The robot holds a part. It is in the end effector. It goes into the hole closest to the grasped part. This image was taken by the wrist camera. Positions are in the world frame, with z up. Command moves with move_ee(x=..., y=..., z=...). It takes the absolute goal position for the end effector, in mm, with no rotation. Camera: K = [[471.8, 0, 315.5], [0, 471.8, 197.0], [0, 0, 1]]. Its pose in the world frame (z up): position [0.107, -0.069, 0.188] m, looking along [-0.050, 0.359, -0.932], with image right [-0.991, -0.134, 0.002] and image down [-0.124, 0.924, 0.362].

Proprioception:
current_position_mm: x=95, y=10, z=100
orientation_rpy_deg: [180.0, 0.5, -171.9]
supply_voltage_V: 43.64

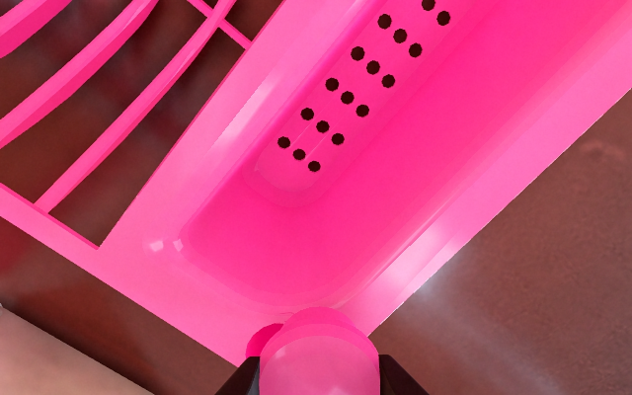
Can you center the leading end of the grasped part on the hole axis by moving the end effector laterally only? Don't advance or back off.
move_ee(x=102, y=20, z=100)
